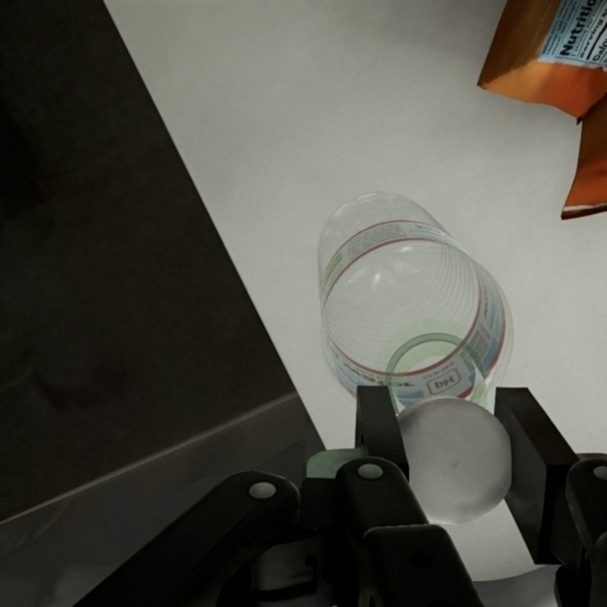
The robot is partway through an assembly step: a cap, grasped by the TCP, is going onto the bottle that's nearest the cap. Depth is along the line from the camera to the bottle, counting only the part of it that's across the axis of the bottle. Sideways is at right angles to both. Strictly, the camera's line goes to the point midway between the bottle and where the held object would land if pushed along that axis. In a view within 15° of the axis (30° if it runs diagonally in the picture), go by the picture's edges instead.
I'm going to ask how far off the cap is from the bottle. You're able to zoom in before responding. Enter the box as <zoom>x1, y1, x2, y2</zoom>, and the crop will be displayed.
<zoom>280, 260, 570, 550</zoom>
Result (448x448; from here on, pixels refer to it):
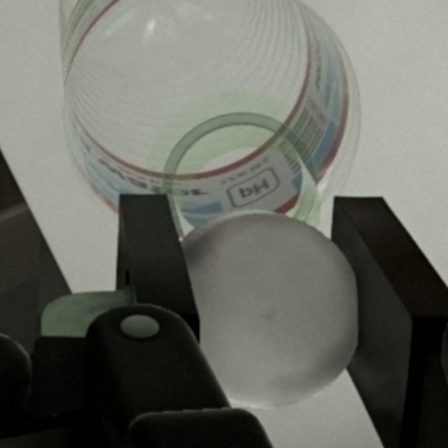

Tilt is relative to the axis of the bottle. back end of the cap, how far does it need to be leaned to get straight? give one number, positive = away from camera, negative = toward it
+21°

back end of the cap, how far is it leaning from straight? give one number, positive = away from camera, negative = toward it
-21°

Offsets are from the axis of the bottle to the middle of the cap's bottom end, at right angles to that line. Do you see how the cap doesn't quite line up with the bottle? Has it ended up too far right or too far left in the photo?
It's ended up too far left.

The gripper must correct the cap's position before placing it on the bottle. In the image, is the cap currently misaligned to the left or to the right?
To the left

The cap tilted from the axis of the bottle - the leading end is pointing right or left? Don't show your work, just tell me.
left

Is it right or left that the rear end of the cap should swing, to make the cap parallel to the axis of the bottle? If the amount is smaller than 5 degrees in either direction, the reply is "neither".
left
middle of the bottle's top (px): (239, 188)
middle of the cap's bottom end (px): (251, 302)
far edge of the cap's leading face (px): (291, 390)
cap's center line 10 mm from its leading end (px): (265, 310)
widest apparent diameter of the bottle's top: 157 px
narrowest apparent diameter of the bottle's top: 140 px
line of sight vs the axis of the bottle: 25 degrees
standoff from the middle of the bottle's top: 39.2 mm
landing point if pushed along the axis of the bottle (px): (214, 195)
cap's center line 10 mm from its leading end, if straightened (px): (264, 338)
